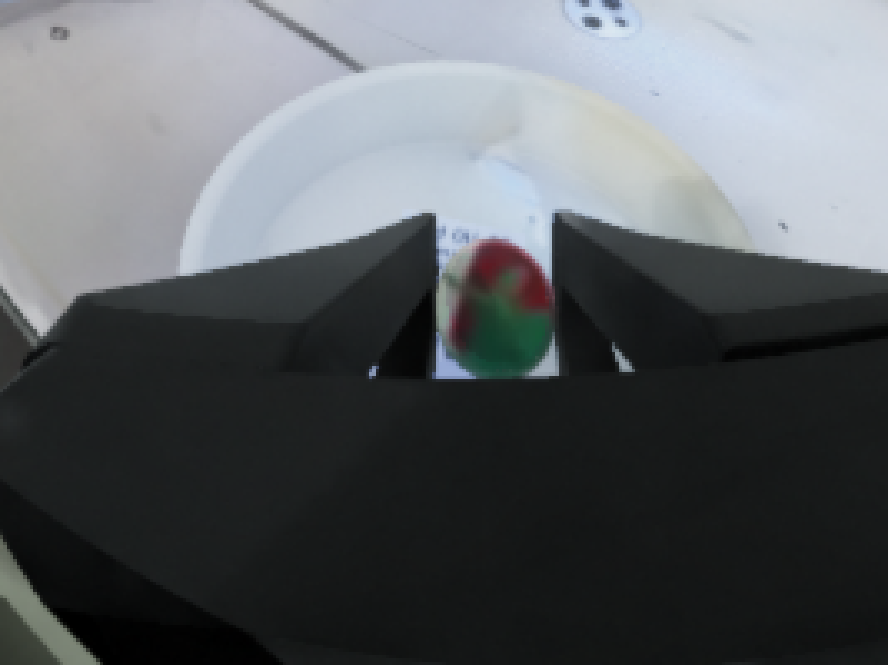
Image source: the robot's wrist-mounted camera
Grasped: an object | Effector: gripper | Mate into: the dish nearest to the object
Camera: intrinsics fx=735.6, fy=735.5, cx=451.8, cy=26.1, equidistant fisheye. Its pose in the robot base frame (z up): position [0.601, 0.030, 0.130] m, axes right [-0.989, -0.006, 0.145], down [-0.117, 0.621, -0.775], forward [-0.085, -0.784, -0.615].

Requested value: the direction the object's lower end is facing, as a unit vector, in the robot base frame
[-0.20, -0.13, -0.97]

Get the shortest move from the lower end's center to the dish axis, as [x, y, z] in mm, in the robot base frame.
[-0.9, -12.4, 0.0]

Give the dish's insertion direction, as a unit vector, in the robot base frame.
[0.00, 0.00, -1.00]

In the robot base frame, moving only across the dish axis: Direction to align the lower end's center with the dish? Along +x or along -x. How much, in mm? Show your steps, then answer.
Move right ≈ -3.1 mm, along [-0.95, 0.32, 0.00]
Move farther from the camera ≈ 12.1 mm, along [-0.32, -0.95, 0.00]
x: -3.1 × -0.95 + 12.1 × -0.32 = -0.9 mm
So: 0.9 mm -x

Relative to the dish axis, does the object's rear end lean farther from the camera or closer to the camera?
Closer

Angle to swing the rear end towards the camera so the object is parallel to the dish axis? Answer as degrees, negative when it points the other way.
-11

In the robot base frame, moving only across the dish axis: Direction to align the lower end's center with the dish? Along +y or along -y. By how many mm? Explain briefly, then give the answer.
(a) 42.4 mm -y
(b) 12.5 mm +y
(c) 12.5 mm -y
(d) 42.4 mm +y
Move right ≈ -3.1 mm, along [-0.95, 0.32, 0.00]
Move farther from the camera ≈ 12.1 mm, along [-0.32, -0.95, 0.00]
y: -3.1 × 0.32 + 12.1 × -0.95 = -12.5 mm
So: c

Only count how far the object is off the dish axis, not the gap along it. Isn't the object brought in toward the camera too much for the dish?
Yes

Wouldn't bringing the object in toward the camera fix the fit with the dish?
No
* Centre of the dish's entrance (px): [494, 265]
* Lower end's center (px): [495, 317]
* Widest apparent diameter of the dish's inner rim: 566 px
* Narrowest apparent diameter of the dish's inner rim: 472 px
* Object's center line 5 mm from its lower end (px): [494, 306]
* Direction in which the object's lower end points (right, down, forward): [0.05, 0.70, 0.72]
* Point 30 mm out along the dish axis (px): [532, 155]
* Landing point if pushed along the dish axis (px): [491, 326]
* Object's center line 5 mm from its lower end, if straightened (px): [501, 302]
